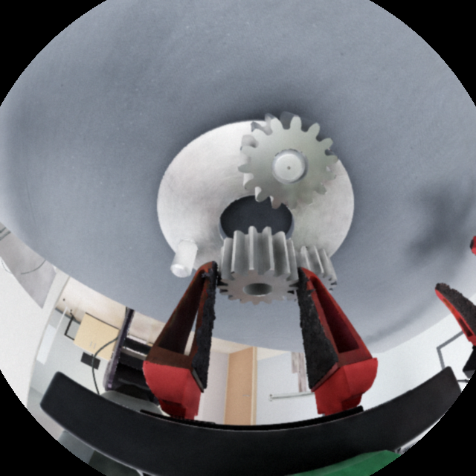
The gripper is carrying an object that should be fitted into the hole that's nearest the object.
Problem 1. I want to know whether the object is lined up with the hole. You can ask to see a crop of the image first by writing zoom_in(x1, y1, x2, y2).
zoom_in(160, 160, 330, 330)
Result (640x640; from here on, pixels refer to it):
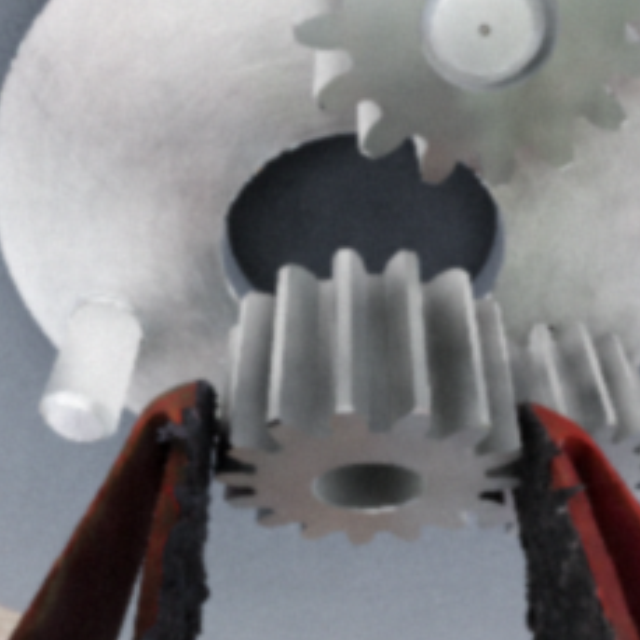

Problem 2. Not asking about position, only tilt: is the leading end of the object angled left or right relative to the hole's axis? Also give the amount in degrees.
right, 1°

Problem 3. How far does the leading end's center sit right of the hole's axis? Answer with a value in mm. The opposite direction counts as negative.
0.0

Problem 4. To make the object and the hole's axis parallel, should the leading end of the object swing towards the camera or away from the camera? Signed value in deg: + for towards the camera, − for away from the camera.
-7

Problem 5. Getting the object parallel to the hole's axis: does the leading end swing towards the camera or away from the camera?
away
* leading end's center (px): (367, 342)
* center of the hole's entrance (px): (363, 259)
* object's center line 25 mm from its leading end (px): (369, 488)
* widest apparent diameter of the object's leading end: 271 px
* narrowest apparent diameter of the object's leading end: 166 px
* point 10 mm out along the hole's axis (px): (365, 297)
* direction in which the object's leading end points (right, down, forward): [0.05, -0.75, 0.66]
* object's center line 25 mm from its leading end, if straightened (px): (371, 477)
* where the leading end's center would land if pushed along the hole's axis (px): (363, 259)
